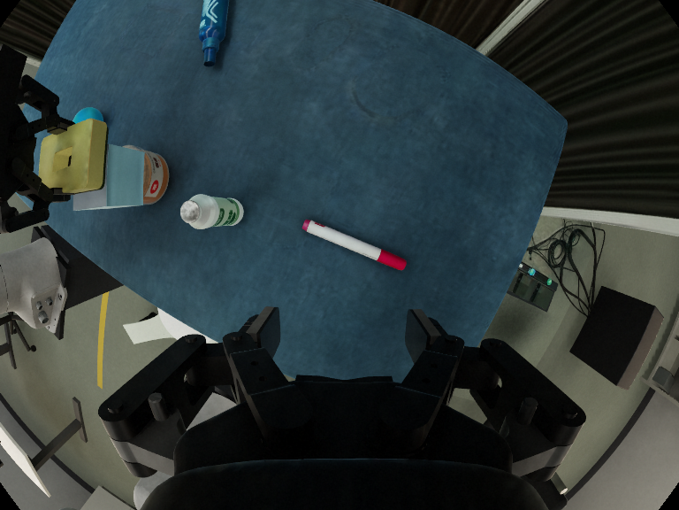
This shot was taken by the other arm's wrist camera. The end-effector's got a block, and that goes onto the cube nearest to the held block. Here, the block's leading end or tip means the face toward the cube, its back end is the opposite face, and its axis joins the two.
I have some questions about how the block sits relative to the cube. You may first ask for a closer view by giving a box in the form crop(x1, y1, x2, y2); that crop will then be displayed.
crop(0, 90, 170, 260)
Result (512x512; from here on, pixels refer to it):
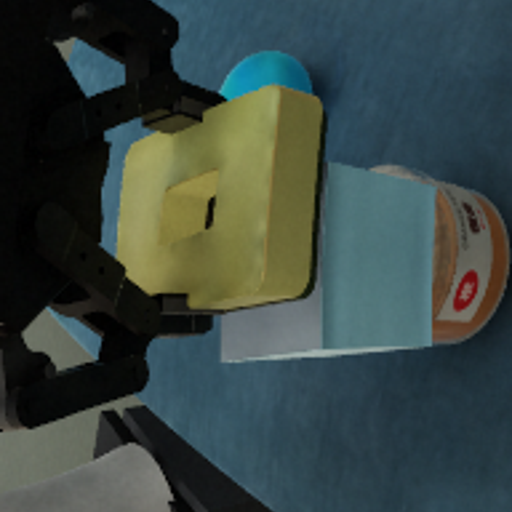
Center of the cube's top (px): (267, 265)
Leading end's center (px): (235, 221)
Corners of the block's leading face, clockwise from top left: (173, 159), (333, 103), (318, 298), (163, 325)
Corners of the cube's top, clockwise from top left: (224, 191), (328, 159), (321, 350), (219, 363)
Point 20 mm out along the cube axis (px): (230, 263)
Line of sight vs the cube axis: 52°
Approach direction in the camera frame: [0.01, -0.16, 0.99]
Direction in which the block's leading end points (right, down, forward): [0.01, -0.16, 0.99]
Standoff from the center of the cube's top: 0.017 m
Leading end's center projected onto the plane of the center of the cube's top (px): (266, 224)

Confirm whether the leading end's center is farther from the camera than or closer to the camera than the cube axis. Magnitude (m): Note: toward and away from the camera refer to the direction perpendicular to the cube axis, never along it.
Farther, 0.005 m

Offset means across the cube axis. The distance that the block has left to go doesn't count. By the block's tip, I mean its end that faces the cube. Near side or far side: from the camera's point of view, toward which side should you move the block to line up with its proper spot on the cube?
Near side

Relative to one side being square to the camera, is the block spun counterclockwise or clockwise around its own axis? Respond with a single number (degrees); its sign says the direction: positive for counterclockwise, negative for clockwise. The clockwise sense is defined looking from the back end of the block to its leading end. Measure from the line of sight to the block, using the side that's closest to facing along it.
12

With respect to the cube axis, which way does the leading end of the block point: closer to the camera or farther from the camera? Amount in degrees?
0°

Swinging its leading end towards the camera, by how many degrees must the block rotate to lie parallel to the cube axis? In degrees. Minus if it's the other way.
0

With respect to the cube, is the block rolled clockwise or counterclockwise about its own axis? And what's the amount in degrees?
Clockwise, 1°
